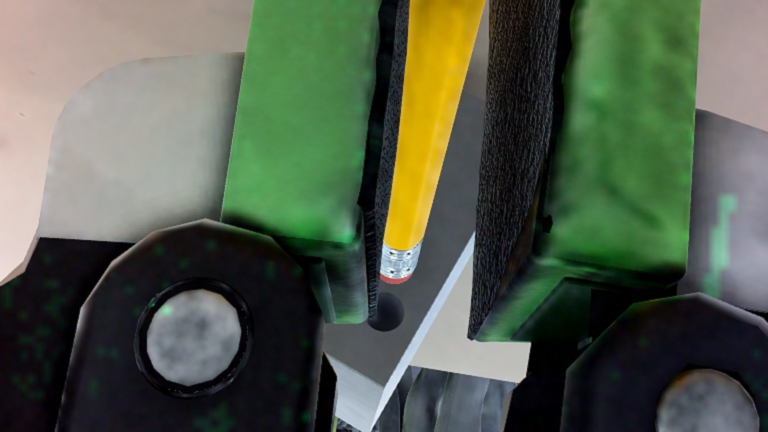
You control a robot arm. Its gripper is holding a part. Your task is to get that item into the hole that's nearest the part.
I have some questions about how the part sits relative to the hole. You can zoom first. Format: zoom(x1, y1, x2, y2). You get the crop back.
zoom(280, 160, 500, 380)
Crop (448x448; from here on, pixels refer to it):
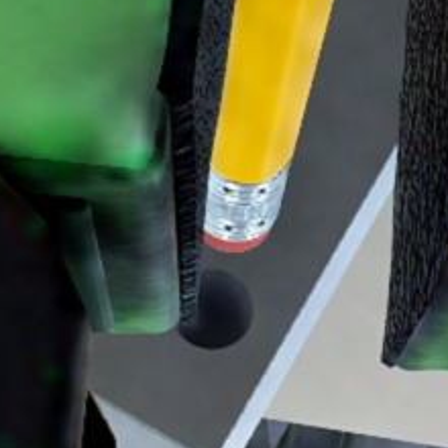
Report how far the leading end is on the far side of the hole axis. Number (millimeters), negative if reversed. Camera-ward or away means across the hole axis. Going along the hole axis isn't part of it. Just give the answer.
-2.0
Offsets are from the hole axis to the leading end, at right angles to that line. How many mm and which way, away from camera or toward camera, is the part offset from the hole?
2.0 mm toward the camera.
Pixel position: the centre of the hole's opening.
(211, 308)
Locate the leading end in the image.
(232, 218)
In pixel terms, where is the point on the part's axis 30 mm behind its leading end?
(263, 63)
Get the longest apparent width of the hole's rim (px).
84 px
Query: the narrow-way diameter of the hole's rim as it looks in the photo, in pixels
80 px
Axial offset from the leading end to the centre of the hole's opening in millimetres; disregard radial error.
30.9 mm
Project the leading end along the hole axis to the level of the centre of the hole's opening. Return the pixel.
(205, 327)
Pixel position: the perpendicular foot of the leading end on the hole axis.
(239, 197)
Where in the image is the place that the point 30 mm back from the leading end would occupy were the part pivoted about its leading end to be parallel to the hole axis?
(270, 63)
